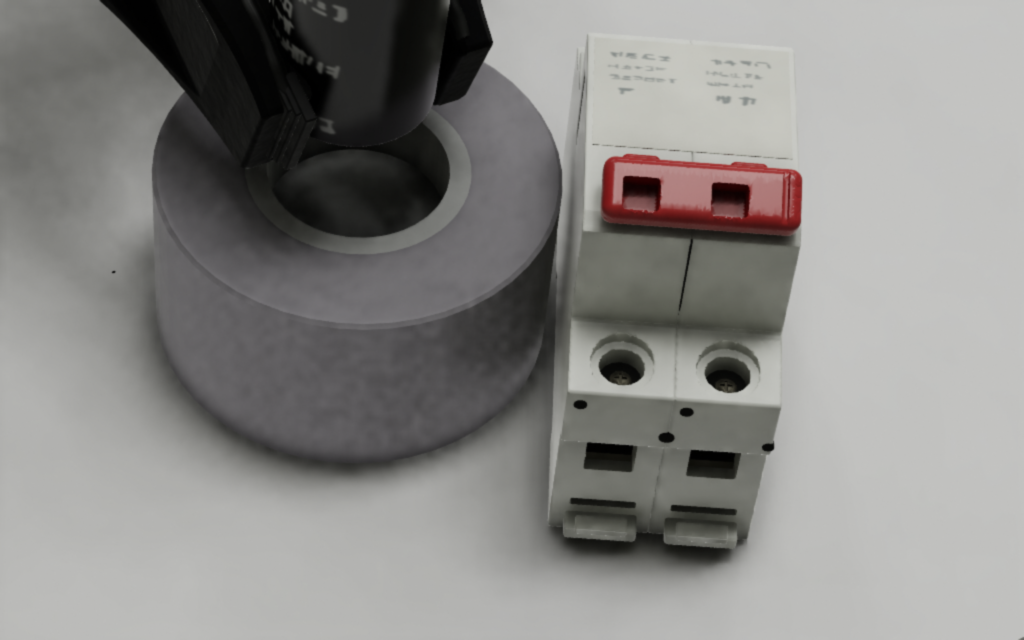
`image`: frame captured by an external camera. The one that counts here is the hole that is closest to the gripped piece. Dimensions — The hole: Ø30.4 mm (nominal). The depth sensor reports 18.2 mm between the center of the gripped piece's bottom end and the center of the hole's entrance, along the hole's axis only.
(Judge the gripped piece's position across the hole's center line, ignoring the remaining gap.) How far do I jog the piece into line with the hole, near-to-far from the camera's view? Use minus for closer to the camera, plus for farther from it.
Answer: -1 mm
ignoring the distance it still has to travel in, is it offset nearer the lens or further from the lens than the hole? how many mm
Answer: further from the lens, 1 mm
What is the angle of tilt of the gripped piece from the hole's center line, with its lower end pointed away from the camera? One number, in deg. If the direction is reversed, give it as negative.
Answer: +2
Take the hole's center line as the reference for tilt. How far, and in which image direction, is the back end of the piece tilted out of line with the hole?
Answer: 3° to the right
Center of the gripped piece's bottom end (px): (349, 86)
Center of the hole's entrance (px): (358, 168)
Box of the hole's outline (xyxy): [267, 102, 449, 237]
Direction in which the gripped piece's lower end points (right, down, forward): [-0.13, 0.61, 0.78]
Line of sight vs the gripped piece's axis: 43 degrees
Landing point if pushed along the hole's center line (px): (345, 162)
